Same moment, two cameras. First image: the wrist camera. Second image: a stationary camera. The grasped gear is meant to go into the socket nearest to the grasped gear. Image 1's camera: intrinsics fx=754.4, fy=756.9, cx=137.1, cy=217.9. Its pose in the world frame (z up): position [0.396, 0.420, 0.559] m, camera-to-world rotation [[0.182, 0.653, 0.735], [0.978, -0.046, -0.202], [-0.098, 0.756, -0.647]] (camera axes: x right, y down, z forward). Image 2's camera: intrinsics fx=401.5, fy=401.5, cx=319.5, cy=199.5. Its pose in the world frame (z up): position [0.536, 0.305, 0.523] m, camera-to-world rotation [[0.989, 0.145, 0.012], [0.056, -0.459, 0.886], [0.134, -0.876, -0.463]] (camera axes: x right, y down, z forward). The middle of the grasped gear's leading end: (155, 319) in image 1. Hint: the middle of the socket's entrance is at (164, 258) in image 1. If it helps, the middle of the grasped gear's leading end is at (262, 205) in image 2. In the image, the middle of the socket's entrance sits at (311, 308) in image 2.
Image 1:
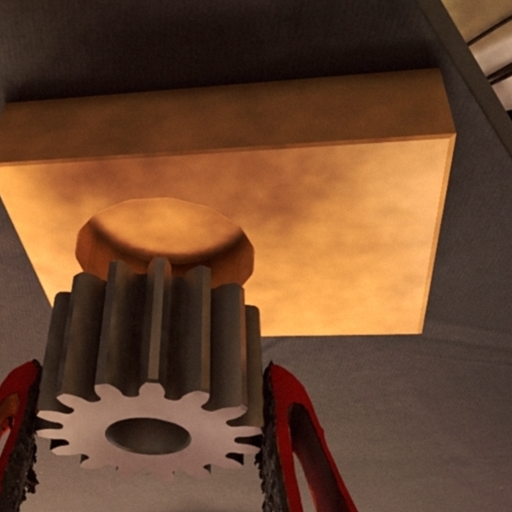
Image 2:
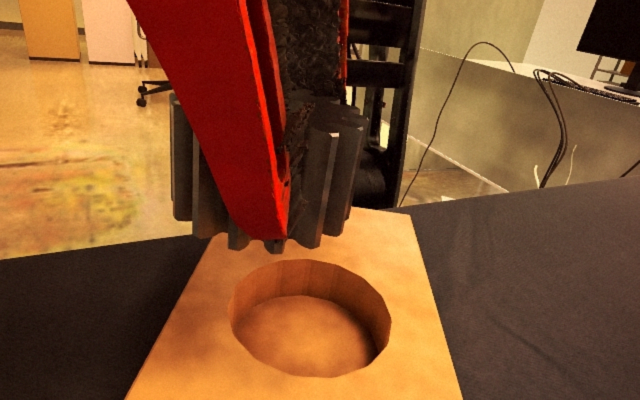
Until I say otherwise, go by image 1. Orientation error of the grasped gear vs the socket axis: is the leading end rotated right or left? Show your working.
Leading end at (155, 319)
20 mm back along its center line: (149, 410)
If it were straight, that would be at (146, 409)
The difference has a component of 2.9 px right
At about 5.34 px/mm, that's 2.9 / 5.34 = 0.5 mm
Its back end leans asin(0.5 / 20) = 1° that way, so its leading end points left
Answer: left
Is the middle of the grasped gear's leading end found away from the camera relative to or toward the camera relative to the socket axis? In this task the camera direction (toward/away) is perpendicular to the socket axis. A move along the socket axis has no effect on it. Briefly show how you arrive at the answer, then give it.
Image 1: leading end at (155, 319), socket at (164, 258)
Image 2: leading end at (262, 205), socket at (311, 308)
Let g be the gap along the axis, d the offset away from image 1's camera, and s the offset to the right in image 1
s ≈ -0.6 mm
In image 1 it looks 12.5 mm out along the axis: 0.79 g + 0.61 d = 12.5
In image 2 it looks -15.7 mm across the axis (right is positive): 0.98 d + 0.18 s = -15.7
Solving: g = 28.1 mm, d = -15.9 mm
Answer: toward
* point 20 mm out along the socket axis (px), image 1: (157, 328)
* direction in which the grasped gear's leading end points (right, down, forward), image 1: [0.07, -0.76, 0.64]
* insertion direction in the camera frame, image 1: [0.10, -0.76, 0.65]
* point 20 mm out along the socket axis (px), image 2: (321, 247)
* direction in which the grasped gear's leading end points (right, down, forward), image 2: [-0.15, 0.89, 0.44]
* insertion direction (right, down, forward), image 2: [-0.13, 0.88, 0.46]
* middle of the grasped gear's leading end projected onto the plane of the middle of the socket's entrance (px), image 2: (256, 292)
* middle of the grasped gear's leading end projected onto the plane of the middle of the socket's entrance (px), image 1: (165, 216)
